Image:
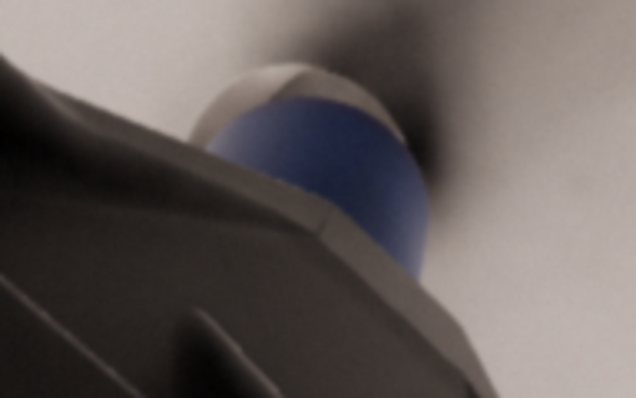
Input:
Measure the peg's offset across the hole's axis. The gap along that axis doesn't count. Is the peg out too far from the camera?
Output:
No
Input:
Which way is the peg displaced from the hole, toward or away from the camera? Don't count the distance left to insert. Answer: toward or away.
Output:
toward
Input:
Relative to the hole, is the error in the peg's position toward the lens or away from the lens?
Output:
Toward the lens
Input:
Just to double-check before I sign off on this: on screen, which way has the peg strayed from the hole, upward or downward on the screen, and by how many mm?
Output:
Downward, 1.6 mm
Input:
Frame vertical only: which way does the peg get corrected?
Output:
Toward the top
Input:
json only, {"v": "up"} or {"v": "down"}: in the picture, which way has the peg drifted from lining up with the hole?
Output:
{"v": "down"}
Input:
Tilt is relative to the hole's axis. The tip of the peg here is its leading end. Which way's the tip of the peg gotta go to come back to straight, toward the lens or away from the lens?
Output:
Toward
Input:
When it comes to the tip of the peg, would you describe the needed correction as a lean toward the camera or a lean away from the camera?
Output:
Toward
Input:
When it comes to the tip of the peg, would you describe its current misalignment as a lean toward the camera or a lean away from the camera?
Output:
Away
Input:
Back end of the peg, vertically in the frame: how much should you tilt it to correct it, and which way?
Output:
18°, up
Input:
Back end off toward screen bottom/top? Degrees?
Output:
Toward screen bottom, 18°
